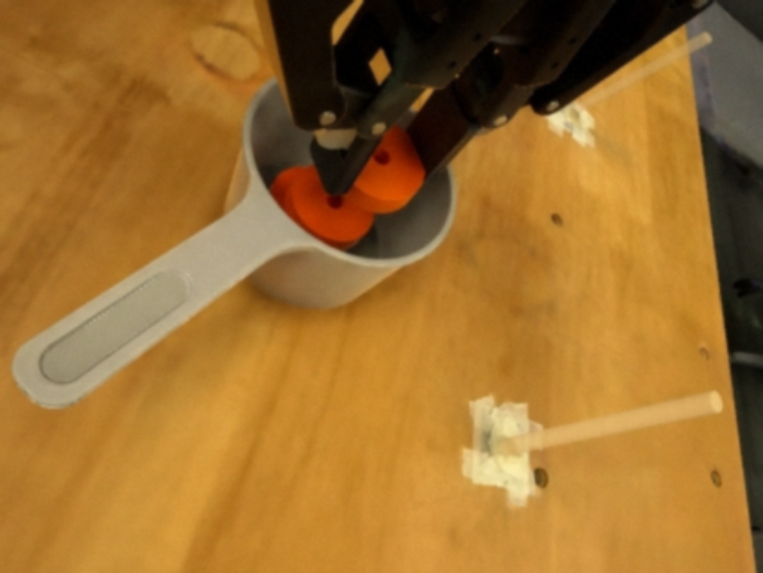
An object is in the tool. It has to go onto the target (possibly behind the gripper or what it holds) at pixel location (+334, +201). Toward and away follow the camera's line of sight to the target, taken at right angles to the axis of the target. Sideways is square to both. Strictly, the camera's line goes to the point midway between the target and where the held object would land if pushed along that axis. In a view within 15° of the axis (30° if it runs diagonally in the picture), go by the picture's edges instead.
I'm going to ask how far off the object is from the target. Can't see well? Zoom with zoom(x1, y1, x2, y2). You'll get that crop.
zoom(260, 70, 470, 280)
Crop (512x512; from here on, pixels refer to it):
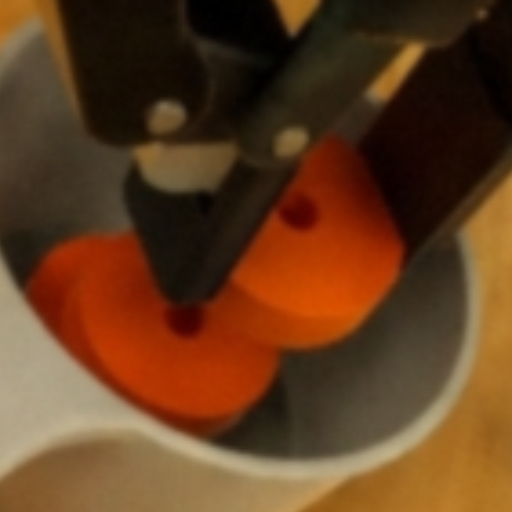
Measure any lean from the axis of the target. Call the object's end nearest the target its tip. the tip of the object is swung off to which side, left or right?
right
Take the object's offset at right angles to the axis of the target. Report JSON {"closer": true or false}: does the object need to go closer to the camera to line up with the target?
{"closer": true}
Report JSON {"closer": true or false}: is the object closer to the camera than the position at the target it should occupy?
{"closer": false}
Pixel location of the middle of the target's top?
(183, 318)
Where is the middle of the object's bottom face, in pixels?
(272, 247)
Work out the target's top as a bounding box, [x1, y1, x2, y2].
[80, 227, 280, 414]
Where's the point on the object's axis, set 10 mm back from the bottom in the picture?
(297, 210)
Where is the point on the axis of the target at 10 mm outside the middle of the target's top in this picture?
(207, 287)
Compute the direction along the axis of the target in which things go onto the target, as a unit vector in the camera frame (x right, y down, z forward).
[-0.45, 0.38, 0.81]
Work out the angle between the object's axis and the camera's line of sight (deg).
41
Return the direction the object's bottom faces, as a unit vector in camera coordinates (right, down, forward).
[-0.39, 0.38, 0.84]
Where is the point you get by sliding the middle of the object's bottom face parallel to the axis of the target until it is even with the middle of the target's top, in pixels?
(216, 318)
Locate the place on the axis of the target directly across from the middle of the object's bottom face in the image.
(238, 245)
